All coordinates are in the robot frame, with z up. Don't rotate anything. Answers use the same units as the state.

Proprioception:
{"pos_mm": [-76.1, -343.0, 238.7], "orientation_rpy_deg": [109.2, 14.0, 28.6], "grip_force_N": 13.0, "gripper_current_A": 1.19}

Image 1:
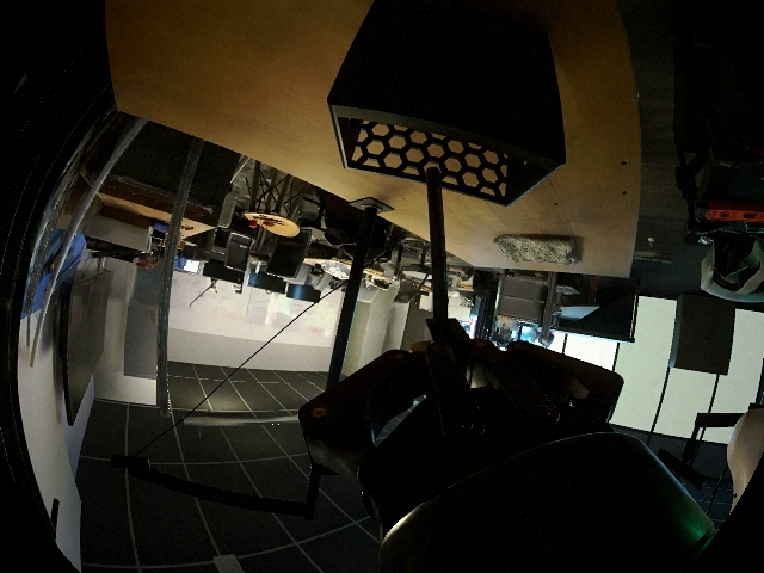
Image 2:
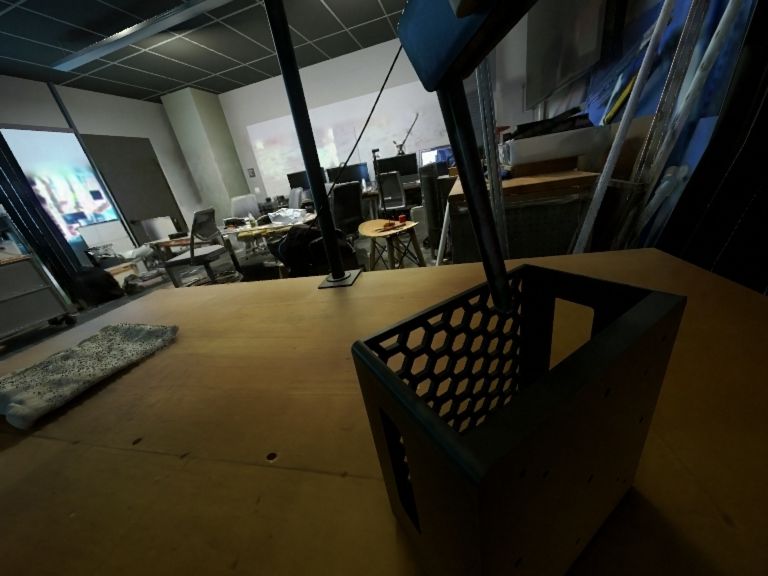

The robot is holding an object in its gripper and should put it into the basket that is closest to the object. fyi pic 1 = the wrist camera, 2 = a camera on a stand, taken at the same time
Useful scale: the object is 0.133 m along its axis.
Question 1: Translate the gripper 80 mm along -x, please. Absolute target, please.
[-156.1, -343.0, 238.7]
